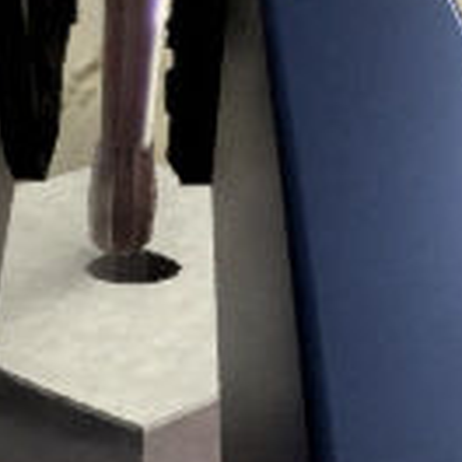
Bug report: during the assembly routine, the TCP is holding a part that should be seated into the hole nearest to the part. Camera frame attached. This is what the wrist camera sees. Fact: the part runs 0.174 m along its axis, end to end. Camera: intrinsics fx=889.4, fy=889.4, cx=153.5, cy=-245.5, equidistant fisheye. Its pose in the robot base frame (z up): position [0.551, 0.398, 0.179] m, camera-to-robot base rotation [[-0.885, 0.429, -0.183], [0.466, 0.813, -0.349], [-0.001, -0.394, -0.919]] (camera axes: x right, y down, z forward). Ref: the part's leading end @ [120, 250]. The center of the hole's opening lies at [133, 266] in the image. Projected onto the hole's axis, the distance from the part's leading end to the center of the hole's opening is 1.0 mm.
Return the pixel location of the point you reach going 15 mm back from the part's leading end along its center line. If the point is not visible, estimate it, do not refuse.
[121, 154]
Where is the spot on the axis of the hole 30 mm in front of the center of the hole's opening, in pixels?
[135, 51]
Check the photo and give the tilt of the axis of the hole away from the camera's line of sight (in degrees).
51 degrees
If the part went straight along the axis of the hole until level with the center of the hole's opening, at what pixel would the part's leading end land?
[120, 256]
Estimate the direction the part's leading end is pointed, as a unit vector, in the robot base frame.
[0.42, 0.74, -0.53]
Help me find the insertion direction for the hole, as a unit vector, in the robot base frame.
[0.42, 0.77, -0.49]
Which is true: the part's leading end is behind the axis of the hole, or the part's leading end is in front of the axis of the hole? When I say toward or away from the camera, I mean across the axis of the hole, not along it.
behind
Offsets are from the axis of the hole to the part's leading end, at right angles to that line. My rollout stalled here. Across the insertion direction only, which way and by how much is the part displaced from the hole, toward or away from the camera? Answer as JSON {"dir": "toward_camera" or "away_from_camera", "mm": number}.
{"dir": "away_from_camera", "mm": 2}
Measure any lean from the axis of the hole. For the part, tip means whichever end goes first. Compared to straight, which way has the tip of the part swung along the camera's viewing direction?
Away from the camera
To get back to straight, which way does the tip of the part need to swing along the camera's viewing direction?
Toward the camera
